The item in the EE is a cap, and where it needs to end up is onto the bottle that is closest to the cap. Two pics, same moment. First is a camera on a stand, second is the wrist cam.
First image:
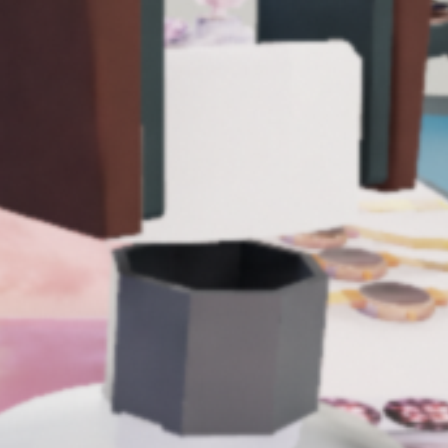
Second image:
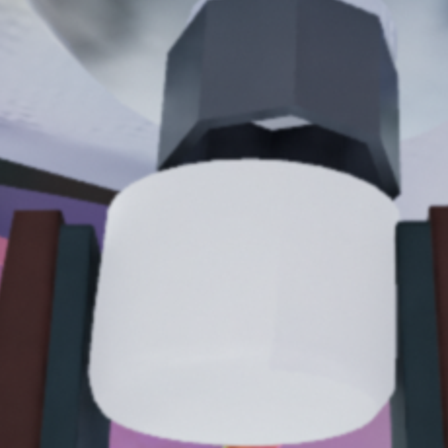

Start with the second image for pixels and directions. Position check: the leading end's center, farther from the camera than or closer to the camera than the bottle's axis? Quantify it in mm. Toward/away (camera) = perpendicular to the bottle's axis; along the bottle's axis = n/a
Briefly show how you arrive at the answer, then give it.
The second image: leading end at (253, 223), bottle at (280, 182)
The first image: leading end at (228, 225), bottle at (218, 263)
Let g be the gap along the axis, d the offset away from the second image's camera, and s the offset to the right in the second image
s ≈ -2.4 mm
In the second image it looks 4.0 mm out along the axis: 0.81 g + 0.59 d + 0.01 s = 4.0
In the first image it looks 0.7 mm across the axis (right is positive): -0.6 d - 0.8 s = 0.7
Solving: g = 3.5 mm, d = 2.0 mm
So: Farther, 2.0 mm
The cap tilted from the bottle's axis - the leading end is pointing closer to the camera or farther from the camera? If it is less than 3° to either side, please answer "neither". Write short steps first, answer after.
If it were straight, the cap would be seen about 55° from end-on
It's seen about 66° from end-on
Its tail end leans 66 - 55 = 11° farther from the camera, so its leading end points closer to the camera
So: Closer
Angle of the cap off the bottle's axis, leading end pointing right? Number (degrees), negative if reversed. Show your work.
Leading end at (253, 223)
10 mm back along its center line: (251, 321)
If it were straight, that would be at (249, 312)
The difference has a component of 2.5 px right
At about 10.81 px/mm, that's 2.5 / 10.81 = 0.2 mm
Its tail end leans asin(0.2 / 10) = 1° that way, so its leading end points left
So: -1
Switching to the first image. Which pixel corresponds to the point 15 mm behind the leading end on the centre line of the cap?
(218, 85)
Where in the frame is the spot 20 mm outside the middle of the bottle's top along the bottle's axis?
(232, 76)
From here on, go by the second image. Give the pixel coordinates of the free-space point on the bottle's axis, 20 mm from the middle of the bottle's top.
(274, 365)
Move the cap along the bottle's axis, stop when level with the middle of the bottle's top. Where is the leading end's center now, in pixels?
(254, 193)
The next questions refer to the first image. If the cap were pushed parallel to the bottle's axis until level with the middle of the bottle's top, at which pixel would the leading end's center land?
(225, 256)
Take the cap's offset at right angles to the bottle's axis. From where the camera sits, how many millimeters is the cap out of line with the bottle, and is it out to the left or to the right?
0.7 mm, to the right
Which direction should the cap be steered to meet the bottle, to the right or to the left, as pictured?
It should be steered to the left.
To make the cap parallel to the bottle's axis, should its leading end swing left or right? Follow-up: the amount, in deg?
Left, 8°
